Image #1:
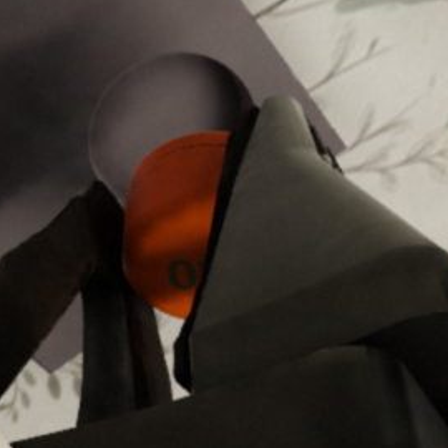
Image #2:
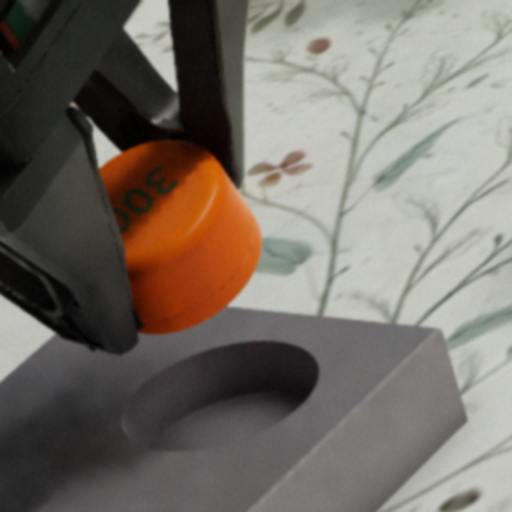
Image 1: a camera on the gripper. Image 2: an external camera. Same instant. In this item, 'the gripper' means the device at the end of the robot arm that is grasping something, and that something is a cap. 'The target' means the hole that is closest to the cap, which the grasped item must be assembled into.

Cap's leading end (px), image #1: [212, 199]
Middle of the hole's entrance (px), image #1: [174, 136]
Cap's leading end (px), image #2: [182, 265]
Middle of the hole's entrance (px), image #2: [219, 395]
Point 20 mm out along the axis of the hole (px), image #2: [188, 298]
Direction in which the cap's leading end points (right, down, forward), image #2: [0.43, 0.59, 0.69]
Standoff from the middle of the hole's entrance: 2.74 cm
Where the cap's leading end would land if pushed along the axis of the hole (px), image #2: [224, 399]
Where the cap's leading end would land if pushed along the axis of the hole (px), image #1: [176, 145]

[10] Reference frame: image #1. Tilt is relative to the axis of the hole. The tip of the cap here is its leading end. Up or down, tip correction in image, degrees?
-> Down 16°

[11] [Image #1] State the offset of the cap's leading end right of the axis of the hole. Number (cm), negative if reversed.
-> +0.03

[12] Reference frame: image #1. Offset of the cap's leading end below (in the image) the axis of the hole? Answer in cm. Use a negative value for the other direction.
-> +0.21

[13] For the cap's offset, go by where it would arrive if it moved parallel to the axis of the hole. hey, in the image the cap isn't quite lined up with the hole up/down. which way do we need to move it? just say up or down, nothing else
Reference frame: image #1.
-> up

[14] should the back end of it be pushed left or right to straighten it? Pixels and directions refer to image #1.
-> right

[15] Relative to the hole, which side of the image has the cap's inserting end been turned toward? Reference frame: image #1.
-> Right
